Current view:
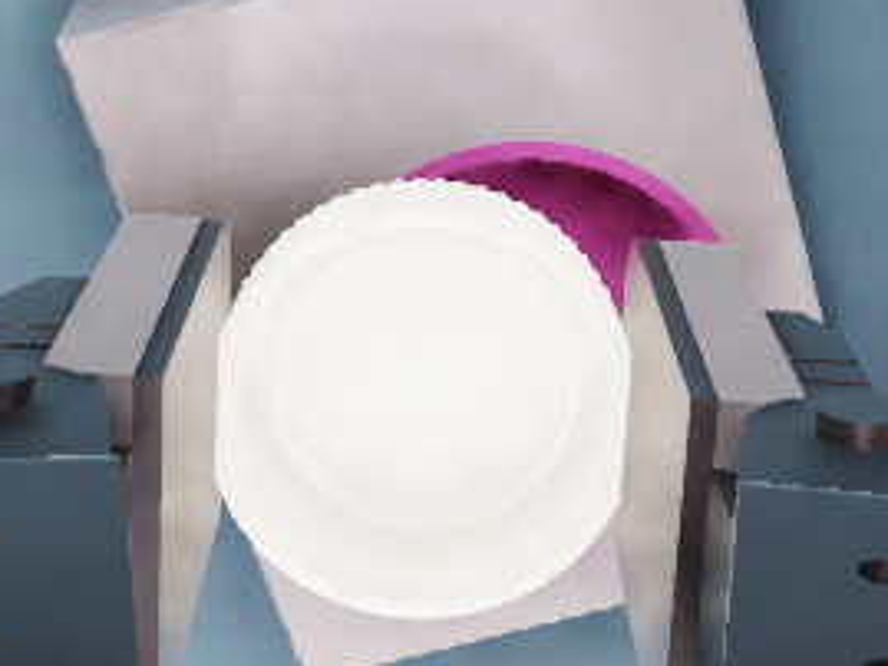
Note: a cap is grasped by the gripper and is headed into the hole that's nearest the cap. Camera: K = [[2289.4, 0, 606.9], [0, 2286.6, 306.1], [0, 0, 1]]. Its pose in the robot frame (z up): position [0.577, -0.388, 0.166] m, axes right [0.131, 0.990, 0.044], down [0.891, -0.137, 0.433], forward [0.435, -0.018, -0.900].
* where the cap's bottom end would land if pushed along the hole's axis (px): (427, 325)
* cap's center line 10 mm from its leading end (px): (424, 415)
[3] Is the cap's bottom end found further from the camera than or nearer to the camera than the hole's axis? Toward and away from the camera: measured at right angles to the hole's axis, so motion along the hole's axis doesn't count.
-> nearer
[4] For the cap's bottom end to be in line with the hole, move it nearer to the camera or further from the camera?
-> further
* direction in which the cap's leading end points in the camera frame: [-0.07, -0.29, 0.95]
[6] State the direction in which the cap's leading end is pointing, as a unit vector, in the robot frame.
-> [0.15, -0.05, -0.99]
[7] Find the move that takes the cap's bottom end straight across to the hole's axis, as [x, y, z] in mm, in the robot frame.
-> [3.0, 7.3, 0.0]
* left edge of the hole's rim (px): (326, 344)
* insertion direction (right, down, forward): [-0.04, -0.43, 0.90]
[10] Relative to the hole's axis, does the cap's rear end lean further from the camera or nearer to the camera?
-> nearer
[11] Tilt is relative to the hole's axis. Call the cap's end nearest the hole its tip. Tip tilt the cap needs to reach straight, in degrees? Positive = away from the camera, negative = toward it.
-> -9°
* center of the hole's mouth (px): (529, 346)
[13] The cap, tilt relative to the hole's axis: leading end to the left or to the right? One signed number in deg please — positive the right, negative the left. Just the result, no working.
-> -1
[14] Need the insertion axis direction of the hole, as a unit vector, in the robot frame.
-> [0.00, 0.00, -1.00]
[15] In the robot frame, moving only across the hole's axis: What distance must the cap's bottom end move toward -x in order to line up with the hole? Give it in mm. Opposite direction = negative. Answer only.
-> -3.0
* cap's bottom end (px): (425, 369)
